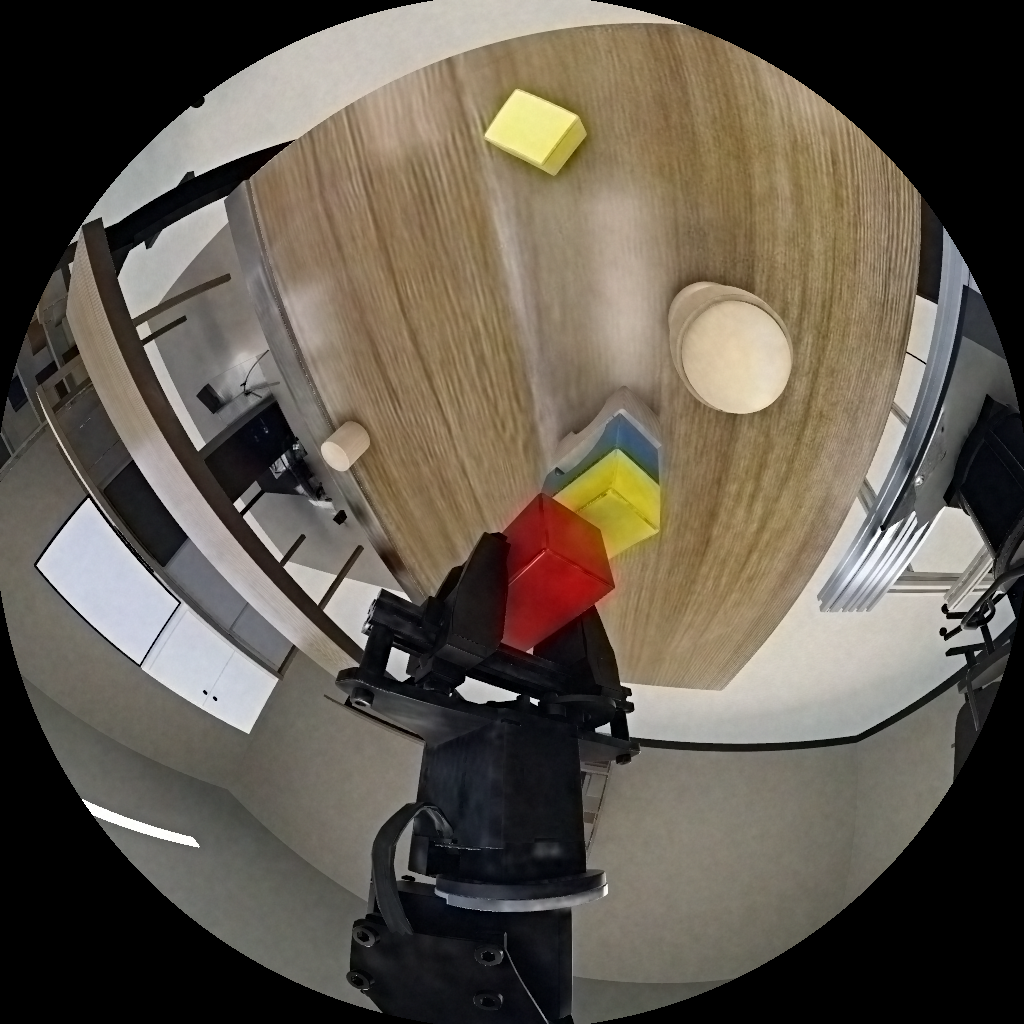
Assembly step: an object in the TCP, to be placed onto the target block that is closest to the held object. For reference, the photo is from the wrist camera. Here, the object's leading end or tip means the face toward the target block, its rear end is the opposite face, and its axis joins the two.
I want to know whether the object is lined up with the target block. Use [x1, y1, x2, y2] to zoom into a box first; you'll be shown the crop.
[370, 400, 750, 780]
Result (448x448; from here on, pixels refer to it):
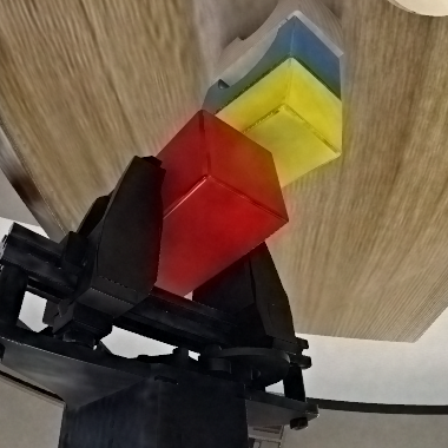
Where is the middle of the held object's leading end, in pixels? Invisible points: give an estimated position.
(180, 186)
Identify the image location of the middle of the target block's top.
(252, 169)
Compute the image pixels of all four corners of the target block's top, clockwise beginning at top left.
(173, 179), (284, 102), (344, 156), (228, 217)
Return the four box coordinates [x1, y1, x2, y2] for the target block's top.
[173, 102, 344, 217]
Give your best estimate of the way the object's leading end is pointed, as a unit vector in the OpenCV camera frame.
[0.02, -0.59, 0.81]
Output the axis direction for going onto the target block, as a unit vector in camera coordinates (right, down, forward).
[0.29, -0.68, 0.67]
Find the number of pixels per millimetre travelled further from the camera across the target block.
1.8
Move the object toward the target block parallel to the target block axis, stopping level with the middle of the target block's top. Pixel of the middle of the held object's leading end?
(191, 157)
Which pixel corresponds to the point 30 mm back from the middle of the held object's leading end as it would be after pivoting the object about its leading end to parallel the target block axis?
(154, 259)
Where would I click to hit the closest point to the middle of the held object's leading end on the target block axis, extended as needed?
(245, 199)
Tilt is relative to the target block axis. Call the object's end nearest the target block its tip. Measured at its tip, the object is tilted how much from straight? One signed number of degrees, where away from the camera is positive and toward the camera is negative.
+11°
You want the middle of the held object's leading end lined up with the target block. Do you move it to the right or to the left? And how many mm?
right, 23 mm
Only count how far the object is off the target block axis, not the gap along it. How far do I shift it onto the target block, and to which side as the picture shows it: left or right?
23 mm to the right
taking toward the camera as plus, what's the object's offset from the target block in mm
-3 mm
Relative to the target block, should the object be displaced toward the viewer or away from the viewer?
Toward the viewer
